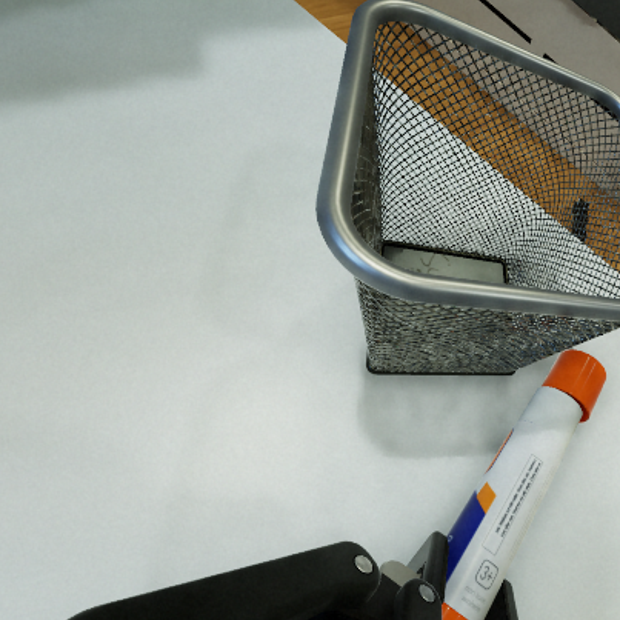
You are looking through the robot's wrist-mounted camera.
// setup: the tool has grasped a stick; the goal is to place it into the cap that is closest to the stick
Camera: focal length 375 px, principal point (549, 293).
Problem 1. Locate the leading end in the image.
(558, 403)
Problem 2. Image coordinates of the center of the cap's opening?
(563, 405)
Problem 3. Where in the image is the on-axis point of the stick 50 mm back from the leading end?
(502, 506)
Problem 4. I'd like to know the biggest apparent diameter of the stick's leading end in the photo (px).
52 px
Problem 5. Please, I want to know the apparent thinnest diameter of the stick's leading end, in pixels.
23 px
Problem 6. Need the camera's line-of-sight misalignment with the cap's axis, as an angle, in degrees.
64 degrees
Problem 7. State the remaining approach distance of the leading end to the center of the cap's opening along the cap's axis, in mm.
1 mm
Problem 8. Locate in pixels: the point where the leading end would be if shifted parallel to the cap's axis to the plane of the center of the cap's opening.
(559, 402)
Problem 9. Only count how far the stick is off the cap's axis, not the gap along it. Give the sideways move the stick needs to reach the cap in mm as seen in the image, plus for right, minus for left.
+2 mm
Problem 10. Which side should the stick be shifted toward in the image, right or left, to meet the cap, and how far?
Right, 2 mm
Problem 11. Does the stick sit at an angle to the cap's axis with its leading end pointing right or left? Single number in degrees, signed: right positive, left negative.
2
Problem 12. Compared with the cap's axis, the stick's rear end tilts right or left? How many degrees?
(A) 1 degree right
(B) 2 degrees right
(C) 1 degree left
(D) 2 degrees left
D
